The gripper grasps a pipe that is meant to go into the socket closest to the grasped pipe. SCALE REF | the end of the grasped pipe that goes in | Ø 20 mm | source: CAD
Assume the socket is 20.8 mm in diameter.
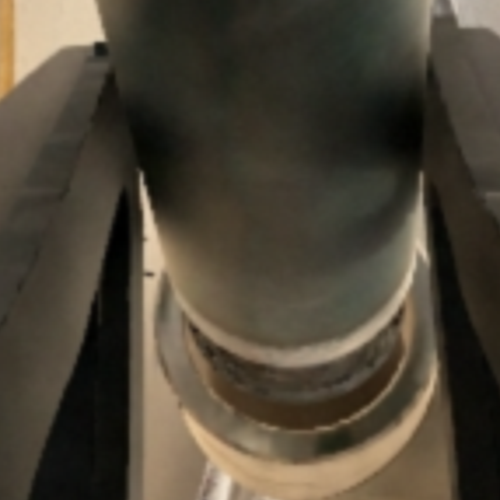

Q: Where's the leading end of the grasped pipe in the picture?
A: (295, 296)
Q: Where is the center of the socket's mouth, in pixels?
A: (297, 315)
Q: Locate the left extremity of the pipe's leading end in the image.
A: (184, 298)
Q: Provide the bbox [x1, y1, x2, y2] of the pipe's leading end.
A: [185, 191, 406, 405]
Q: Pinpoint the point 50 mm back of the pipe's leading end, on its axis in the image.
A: (273, 81)
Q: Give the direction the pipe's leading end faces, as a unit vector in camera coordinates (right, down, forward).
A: [0.10, 0.44, 0.89]
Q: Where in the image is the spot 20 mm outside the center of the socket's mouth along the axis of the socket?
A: (291, 269)
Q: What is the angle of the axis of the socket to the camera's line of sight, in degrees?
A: 11°
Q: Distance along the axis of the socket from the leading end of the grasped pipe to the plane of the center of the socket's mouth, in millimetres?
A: Can't tell exactly when looking along the axis: roughly 0 to 16 mm. A look from the side would help.
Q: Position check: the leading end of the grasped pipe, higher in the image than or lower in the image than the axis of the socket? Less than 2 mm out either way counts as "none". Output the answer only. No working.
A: none
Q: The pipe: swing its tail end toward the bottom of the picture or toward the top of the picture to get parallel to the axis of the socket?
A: Down
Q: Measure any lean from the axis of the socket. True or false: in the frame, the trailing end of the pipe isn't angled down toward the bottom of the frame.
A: True
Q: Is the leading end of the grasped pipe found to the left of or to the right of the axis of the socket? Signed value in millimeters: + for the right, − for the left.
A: 0.0
